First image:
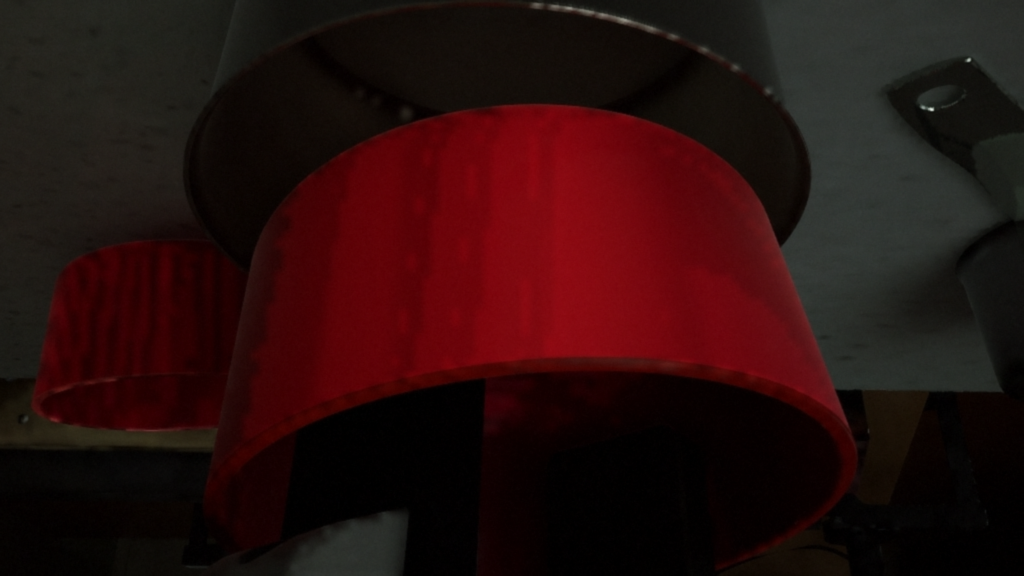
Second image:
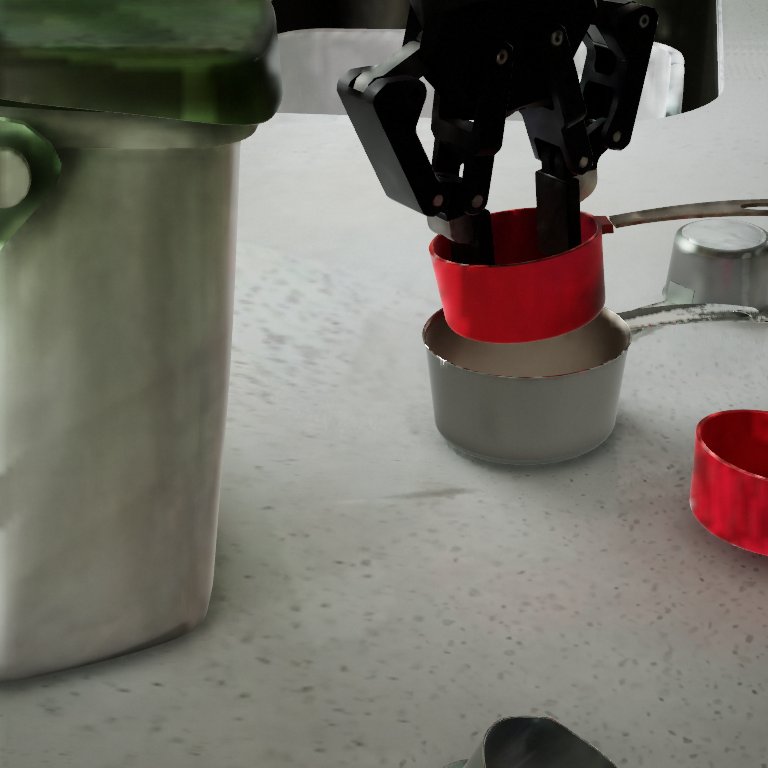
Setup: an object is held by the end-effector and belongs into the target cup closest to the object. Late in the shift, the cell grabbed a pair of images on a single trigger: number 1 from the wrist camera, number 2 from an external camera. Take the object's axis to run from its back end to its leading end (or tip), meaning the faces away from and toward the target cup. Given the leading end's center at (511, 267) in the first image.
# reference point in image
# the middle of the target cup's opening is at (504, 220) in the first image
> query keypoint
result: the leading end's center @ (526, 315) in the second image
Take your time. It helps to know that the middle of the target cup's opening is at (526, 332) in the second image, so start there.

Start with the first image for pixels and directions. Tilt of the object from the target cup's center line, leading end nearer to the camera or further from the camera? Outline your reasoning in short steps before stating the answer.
If it were straight, the object would be seen about 63° from end-on
It's seen about 55° from end-on
Its back end leans 63 - 55 = 8° nearer to the camera, so its leading end points further from the camera
So: further
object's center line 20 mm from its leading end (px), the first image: (522, 397)
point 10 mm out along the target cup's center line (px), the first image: (504, 284)
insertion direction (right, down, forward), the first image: [0.00, -0.90, 0.44]
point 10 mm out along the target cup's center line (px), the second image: (527, 311)
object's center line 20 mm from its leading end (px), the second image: (520, 271)
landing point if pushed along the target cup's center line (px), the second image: (525, 331)
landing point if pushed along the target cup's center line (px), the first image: (511, 219)
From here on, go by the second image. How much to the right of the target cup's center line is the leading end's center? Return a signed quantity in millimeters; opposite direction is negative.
-0.3
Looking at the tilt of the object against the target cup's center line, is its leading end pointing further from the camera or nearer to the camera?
nearer
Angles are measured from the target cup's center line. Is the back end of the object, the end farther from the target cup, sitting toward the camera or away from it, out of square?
Away from it
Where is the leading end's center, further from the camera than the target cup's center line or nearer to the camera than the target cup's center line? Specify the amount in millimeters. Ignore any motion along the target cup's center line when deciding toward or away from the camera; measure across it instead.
1.0 mm further
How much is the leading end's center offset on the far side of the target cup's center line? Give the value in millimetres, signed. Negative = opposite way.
1.0
